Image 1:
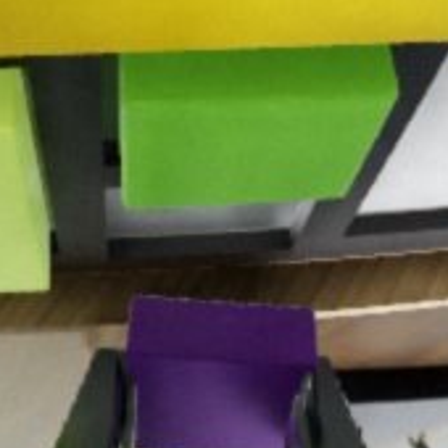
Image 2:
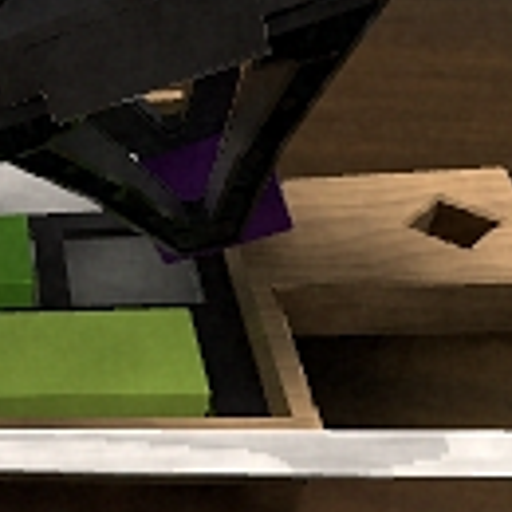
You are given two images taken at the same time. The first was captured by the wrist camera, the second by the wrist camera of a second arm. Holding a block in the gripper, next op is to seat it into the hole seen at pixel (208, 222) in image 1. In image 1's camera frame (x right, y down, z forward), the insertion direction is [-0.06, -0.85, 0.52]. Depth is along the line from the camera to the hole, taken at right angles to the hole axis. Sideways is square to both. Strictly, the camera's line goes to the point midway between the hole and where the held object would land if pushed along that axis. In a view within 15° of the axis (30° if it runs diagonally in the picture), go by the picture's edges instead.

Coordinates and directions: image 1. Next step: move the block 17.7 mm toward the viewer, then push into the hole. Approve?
No. Swing the block's back end 5° to the right and 25° away from the viewer, pivoting on its leading end. Then make that move, and slide it straight in.
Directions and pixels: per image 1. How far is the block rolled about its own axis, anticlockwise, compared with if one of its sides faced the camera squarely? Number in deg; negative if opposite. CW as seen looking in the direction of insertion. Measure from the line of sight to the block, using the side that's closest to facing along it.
-5
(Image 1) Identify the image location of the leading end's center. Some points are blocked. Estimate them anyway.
(215, 354)
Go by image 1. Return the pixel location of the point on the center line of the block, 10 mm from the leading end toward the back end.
(213, 406)
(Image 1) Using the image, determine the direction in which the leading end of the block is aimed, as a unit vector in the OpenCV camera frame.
[0.08, -0.57, 0.82]
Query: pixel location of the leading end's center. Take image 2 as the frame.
(217, 206)
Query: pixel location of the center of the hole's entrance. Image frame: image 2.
(129, 263)
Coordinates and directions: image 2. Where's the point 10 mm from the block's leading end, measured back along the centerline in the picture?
(205, 180)
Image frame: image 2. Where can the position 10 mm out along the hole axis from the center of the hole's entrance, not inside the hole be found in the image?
(134, 233)
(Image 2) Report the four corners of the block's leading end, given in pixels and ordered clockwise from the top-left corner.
(148, 186), (270, 146), (295, 230), (164, 267)
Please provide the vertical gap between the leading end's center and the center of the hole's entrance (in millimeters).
15.8 mm
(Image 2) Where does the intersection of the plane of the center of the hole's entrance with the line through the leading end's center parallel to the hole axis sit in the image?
(206, 257)
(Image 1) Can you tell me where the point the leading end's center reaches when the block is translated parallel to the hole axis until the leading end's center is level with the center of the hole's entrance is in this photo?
(207, 259)
